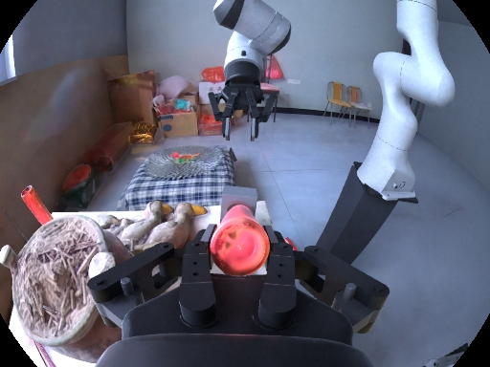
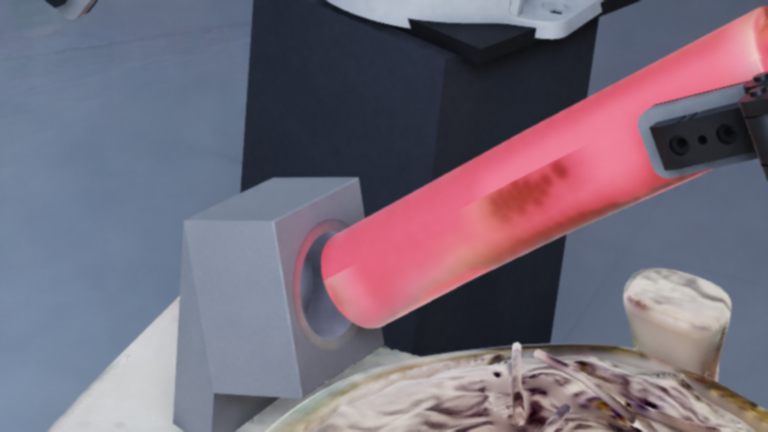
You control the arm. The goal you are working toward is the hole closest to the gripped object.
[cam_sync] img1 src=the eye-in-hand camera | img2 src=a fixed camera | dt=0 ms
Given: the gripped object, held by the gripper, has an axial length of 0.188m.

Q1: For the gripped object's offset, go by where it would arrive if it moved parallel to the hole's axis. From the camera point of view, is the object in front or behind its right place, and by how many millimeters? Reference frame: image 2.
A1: Behind, 3.4 mm

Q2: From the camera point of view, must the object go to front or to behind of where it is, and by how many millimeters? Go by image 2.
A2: To front, 3.4 mm

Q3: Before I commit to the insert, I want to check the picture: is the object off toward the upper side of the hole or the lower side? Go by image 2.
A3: It's off toward the upper side in the picture.

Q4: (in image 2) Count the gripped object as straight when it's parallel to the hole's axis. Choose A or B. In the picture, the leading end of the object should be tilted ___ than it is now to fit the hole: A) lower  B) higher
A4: B

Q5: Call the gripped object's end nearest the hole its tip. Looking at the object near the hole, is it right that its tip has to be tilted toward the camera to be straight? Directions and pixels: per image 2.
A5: Yes

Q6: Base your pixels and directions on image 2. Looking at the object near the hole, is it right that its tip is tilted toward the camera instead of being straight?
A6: No
